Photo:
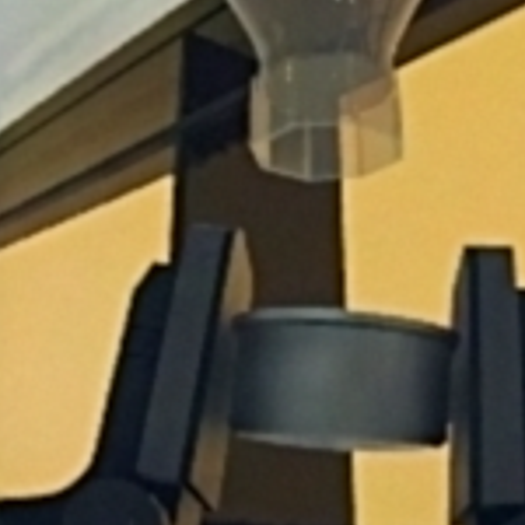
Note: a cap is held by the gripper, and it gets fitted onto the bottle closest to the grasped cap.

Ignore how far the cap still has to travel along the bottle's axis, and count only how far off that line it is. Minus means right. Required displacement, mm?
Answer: 1.6 mm
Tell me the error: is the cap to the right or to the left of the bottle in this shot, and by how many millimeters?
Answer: To the right, 1.6 millimeters
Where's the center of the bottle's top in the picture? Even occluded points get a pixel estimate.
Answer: (329, 153)
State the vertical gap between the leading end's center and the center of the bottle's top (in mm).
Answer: 32.1 mm
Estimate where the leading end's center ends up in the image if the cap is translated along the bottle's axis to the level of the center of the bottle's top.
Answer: (338, 132)
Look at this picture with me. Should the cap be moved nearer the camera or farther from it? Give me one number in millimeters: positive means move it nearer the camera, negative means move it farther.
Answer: -8.2 mm
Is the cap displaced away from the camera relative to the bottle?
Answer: No
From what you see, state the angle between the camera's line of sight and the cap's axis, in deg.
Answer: 79°
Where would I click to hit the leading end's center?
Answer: (345, 334)
